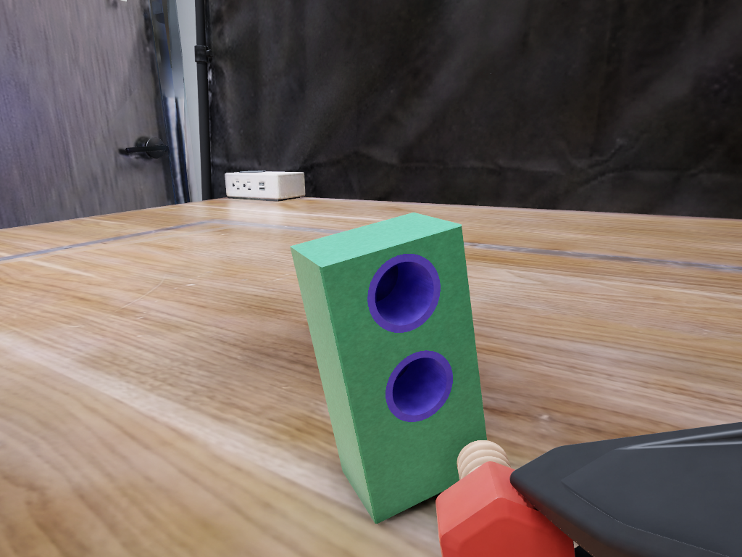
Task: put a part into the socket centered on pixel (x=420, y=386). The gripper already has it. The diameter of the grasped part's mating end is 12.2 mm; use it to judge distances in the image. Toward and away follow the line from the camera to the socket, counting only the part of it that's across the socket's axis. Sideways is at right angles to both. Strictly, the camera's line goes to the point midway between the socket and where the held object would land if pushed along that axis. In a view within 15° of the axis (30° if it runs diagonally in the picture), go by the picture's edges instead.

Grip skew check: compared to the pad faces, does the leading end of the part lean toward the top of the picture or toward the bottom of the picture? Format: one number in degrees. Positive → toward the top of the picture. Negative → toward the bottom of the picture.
-2
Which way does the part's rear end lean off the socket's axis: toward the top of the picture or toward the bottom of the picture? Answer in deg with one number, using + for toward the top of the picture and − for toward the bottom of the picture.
-17
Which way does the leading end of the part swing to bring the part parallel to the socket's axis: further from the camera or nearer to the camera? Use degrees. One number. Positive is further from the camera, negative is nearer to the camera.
-23
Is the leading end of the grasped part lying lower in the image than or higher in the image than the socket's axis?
lower
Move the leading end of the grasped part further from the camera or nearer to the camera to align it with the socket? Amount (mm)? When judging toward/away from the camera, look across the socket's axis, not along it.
nearer, 11.1 mm
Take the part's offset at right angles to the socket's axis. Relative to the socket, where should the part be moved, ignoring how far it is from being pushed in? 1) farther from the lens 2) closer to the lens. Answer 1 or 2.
2
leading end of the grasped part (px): (481, 461)
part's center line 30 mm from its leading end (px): (505, 548)
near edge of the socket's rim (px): (401, 369)
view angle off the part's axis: 31 degrees
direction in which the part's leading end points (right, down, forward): [0.07, -0.18, 0.98]
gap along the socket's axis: 22.2 mm
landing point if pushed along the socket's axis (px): (434, 417)
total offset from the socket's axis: 11.7 mm
